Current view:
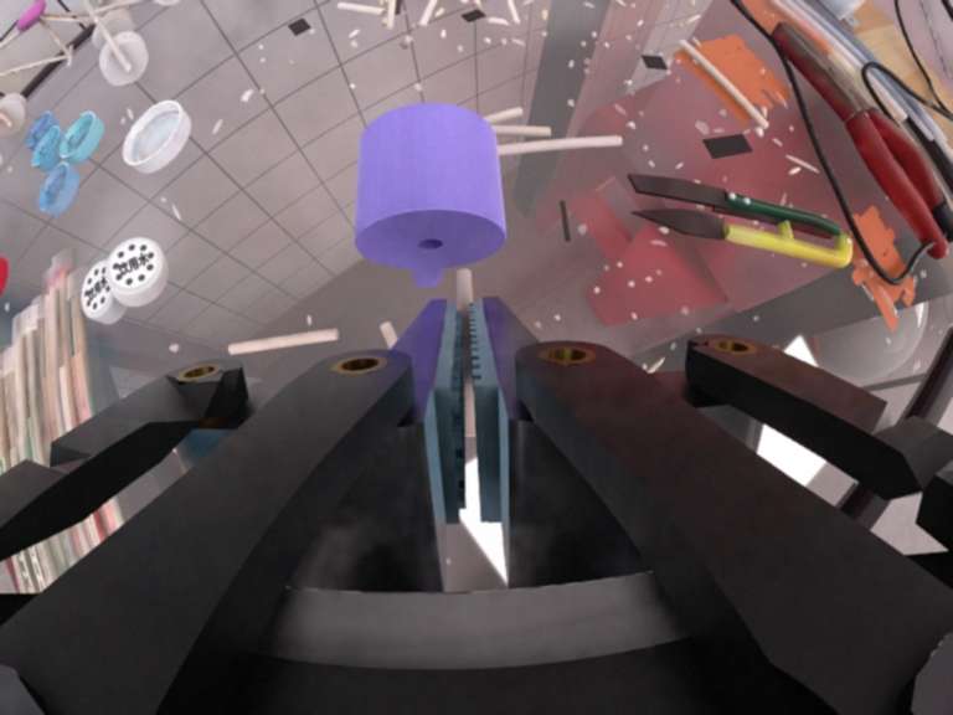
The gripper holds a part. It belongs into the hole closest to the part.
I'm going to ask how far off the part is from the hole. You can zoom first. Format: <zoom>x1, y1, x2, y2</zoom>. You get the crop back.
<zoom>370, 200, 540, 370</zoom>
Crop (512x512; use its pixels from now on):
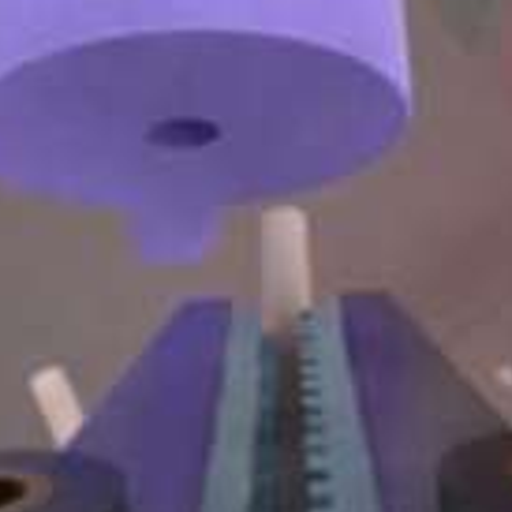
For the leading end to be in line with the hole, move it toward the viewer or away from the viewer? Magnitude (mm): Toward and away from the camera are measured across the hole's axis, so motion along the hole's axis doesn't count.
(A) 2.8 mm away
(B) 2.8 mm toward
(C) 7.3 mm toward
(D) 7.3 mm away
B
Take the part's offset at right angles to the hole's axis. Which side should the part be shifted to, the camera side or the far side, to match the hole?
The camera side, 2.8 mm.
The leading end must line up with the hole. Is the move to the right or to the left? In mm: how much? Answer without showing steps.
8.9 mm left
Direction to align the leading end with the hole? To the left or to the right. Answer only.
Left
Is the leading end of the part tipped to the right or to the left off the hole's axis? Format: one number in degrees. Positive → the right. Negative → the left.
+1
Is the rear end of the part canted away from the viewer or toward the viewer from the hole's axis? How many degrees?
1° toward
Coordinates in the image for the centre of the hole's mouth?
[183, 133]
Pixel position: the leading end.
[283, 211]
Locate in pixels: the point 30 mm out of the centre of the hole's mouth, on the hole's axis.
[196, 451]
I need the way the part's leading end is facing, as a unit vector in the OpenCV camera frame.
[-0.05, -0.99, 0.16]
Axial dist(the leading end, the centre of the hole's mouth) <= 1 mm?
No
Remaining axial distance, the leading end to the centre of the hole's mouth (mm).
7.3 mm
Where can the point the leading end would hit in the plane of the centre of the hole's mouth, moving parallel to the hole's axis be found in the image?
[278, 140]
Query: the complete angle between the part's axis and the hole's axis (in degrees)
1
